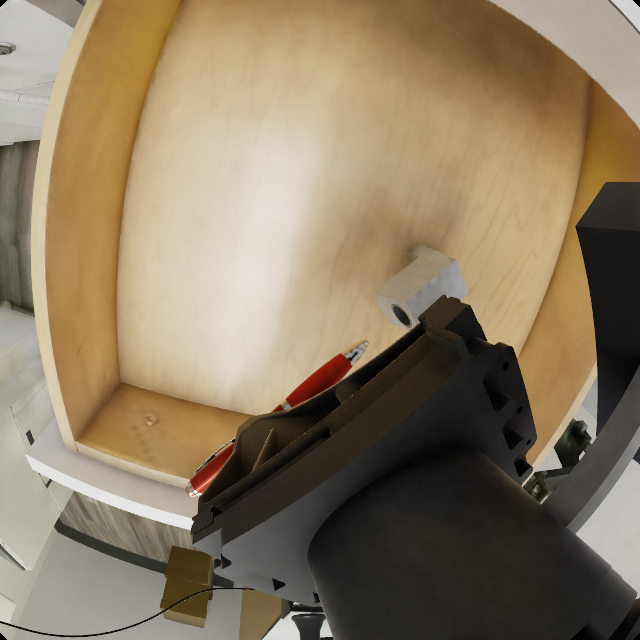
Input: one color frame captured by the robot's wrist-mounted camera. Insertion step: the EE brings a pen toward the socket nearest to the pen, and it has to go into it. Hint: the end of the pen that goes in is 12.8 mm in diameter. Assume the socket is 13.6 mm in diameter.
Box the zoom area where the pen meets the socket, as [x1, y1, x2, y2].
[290, 250, 440, 400]
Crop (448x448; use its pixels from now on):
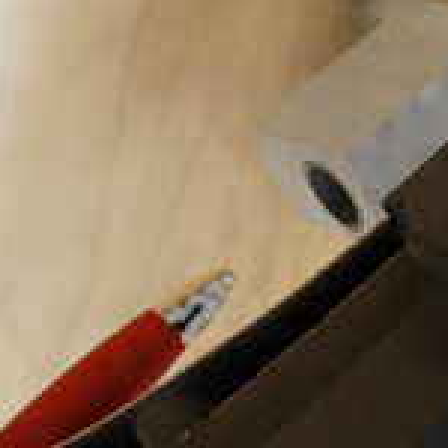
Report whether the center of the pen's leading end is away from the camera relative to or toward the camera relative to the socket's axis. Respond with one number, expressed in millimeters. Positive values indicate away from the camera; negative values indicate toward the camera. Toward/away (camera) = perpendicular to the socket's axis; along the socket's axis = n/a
3
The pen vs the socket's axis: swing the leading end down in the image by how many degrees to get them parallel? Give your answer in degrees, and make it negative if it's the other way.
3.0
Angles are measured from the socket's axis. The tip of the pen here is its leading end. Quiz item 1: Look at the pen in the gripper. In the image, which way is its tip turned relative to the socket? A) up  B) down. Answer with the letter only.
A
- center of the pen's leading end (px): (230, 271)
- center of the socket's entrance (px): (333, 197)
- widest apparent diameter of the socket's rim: 73 px
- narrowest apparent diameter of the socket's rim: 26 px
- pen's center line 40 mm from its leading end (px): (63, 420)
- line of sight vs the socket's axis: 68.8°
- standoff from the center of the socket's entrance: 23 mm
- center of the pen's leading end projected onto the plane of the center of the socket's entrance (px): (322, 195)
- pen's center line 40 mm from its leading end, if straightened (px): (56, 410)
